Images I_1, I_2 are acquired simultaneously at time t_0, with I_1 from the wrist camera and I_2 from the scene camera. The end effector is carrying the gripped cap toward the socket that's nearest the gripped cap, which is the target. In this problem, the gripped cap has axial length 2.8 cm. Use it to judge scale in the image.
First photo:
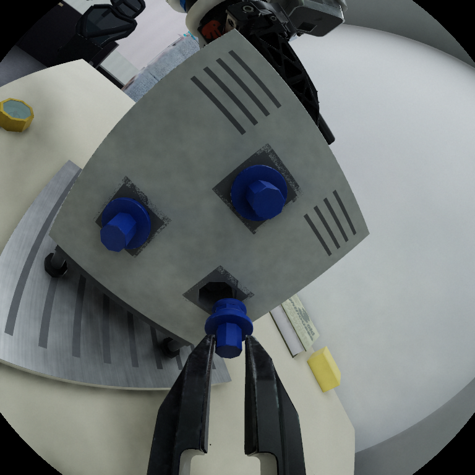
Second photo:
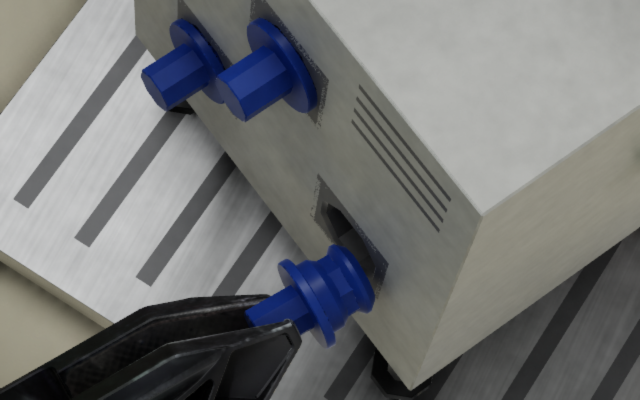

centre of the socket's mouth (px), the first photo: (216, 296)
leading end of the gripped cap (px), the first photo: (229, 308)
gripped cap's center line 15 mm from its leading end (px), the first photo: (228, 329)
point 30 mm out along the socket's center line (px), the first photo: (220, 344)
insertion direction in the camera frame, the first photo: [-0.13, -0.44, 0.89]
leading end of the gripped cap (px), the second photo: (359, 273)
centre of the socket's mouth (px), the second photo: (348, 239)
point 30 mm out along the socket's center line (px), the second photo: (244, 310)
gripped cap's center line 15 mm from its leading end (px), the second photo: (303, 305)
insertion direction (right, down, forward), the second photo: [0.80, -0.54, 0.26]
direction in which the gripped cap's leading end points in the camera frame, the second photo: [0.86, -0.49, 0.17]
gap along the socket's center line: 3 mm
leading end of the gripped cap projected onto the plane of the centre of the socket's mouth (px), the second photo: (370, 265)
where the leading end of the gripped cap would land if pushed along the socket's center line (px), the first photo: (228, 303)
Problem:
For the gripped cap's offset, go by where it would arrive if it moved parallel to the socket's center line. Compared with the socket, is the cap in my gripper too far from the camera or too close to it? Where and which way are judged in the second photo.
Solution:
It's too close to the camera.
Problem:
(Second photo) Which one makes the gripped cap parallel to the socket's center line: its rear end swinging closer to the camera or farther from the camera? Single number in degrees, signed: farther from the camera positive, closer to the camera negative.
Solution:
-5
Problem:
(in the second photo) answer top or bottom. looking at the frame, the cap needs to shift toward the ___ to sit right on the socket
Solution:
top
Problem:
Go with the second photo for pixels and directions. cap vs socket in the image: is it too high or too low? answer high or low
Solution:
low
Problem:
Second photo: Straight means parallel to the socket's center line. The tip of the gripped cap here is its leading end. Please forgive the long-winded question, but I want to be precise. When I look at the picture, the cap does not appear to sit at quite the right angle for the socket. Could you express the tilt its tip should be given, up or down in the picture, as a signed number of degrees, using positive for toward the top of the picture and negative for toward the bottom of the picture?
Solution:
+5°
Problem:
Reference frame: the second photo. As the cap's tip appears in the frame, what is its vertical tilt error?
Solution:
Tip tilted down
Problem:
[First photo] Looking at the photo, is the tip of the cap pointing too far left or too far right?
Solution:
It's pointing too far right.
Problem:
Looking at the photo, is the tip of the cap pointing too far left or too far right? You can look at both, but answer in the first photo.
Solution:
It's pointing too far right.
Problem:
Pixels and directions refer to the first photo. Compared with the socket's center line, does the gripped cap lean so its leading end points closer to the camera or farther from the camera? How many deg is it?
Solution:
2 degrees farther
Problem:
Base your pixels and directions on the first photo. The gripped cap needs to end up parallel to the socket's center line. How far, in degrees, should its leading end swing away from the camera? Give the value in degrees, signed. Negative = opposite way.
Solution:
-2
